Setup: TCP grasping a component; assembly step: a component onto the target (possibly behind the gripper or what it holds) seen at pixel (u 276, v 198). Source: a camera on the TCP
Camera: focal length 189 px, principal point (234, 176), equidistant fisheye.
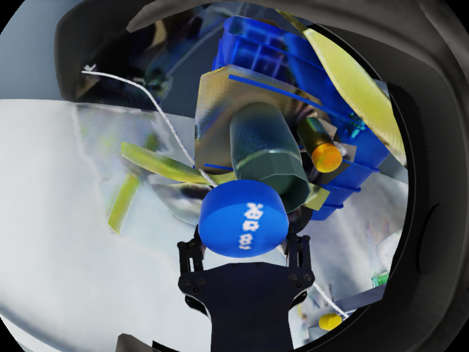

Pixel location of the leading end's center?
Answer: (241, 212)
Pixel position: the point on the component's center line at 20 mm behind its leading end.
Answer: (243, 229)
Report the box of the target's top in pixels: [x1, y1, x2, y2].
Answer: [240, 173, 310, 217]
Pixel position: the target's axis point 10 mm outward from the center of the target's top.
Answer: (278, 207)
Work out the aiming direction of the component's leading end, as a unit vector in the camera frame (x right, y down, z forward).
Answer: [-0.03, -0.56, 0.83]
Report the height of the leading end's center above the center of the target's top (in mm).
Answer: 9
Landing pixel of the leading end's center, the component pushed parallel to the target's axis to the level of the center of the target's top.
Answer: (241, 204)
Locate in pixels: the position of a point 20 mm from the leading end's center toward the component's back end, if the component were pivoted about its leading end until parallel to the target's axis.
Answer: (243, 232)
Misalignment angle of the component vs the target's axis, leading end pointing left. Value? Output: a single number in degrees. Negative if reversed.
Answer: 1
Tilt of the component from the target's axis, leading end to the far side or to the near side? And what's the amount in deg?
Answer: 13° to the far side
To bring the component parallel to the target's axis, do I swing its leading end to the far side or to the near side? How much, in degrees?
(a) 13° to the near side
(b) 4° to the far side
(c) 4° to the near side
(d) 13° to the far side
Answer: a
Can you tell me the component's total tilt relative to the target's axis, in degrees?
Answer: 13
